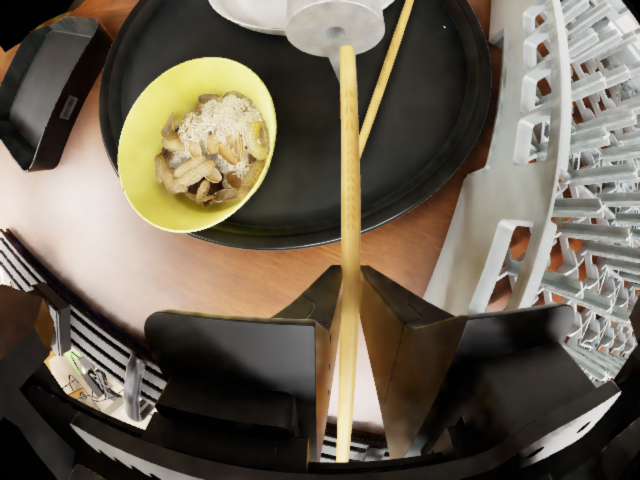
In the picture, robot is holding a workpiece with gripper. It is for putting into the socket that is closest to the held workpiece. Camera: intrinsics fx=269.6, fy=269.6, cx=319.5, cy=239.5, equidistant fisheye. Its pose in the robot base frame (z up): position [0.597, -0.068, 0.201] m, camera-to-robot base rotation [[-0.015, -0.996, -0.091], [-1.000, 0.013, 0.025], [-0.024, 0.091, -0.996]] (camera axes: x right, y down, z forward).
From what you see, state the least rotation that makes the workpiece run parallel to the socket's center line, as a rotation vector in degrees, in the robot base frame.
[0, -6, 1]
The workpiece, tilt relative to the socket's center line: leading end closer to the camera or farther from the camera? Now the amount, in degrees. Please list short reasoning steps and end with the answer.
Leading end at (346, 48)
50 mm back along its center line: (350, 139)
If it were straight, that would be at (351, 143)
The difference has a component of 3.3 px closer to the camera
At about 0.63 px/mm, that's 3.3 / 0.63 = 5.2 mm
Its back end leans asin(5.2 / 50) = 6° that way, so its leading end points farther from the camera
=> 6 deg farther
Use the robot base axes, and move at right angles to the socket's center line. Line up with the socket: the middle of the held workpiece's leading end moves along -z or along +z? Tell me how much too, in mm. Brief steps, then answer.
Move right ≈ -5.1 mm, along [0.00, -1.00, 0.08]
Move farther from the camera ≈ 0.0 mm, along [0.00, -0.08, -1.00]
z: -5.1 × 0.08 + 0.0 × -1.0 = -0.4 mm
=> 0.4 mm -z
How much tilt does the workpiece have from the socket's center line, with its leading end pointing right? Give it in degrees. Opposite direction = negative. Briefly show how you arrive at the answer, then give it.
Leading end at (346, 48)
50 mm back along its center line: (350, 139)
If it were straight, that would be at (351, 143)
The difference has a component of 1.5 px left
At about 2.39 px/mm, that's 1.5 / 2.39 = 0.6 mm
Its back end leans asin(0.6 / 50) = 1° that way, so its leading end points right
=> 1
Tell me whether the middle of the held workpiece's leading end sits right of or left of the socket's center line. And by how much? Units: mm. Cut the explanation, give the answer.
5.1 mm right
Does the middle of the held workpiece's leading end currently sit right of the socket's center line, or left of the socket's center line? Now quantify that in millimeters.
5.1 mm right
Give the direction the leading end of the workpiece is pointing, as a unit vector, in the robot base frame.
[0.99, -0.02, -0.10]
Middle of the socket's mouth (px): (335, 32)
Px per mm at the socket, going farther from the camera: 1.2
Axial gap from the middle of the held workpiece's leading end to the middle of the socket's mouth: 10.4 mm
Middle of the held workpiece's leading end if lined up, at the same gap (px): (336, 48)
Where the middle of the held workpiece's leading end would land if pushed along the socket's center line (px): (345, 32)
